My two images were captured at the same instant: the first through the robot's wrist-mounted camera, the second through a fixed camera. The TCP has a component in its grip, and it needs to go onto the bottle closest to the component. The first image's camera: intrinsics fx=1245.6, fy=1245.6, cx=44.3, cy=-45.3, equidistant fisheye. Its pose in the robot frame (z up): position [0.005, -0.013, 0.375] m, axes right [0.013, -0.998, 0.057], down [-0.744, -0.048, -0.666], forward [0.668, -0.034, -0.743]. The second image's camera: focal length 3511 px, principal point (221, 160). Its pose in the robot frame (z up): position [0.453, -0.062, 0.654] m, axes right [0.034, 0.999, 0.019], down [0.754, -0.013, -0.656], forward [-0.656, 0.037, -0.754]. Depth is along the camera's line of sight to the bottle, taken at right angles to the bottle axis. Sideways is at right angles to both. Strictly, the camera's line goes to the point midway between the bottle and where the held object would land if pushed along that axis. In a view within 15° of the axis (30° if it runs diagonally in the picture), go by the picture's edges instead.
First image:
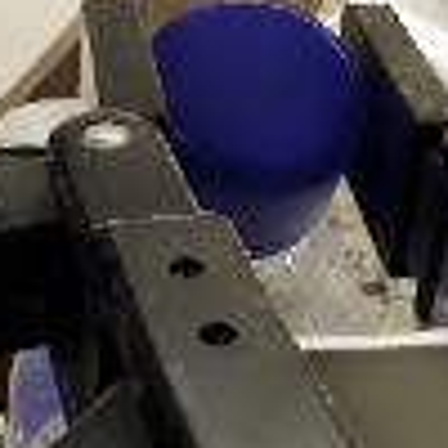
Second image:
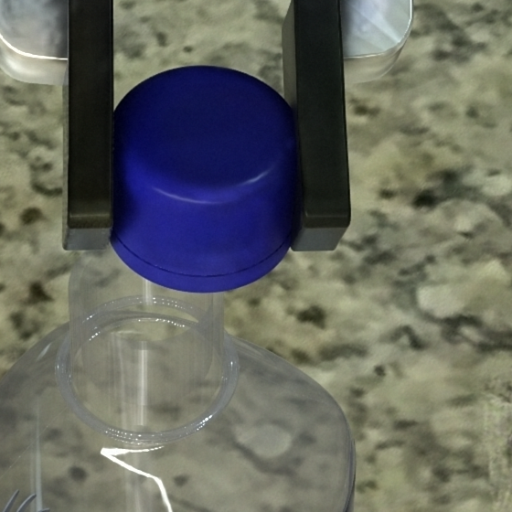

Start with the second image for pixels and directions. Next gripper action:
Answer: Tilt the component's rear end 2° to the near side, pivoting on its lower end. Move the component 8.4 mm left. Then guide it straight on.
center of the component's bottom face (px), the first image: (229, 167)
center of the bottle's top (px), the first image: (264, 228)
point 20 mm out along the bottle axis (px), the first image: (293, 158)
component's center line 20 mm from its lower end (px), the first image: (253, 88)
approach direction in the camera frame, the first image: [-0.06, 0.67, 0.74]
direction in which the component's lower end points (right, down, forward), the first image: [-0.03, 0.64, 0.77]
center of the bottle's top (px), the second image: (146, 288)
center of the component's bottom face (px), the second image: (200, 222)
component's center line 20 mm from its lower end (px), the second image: (204, 135)
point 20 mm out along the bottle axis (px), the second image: (146, 208)
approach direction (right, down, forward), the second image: [-0.02, 0.66, 0.75]
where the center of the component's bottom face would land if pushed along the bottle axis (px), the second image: (198, 289)
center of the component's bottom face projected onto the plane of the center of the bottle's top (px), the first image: (209, 226)
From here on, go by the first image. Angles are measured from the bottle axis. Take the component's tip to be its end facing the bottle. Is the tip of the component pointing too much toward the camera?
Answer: No
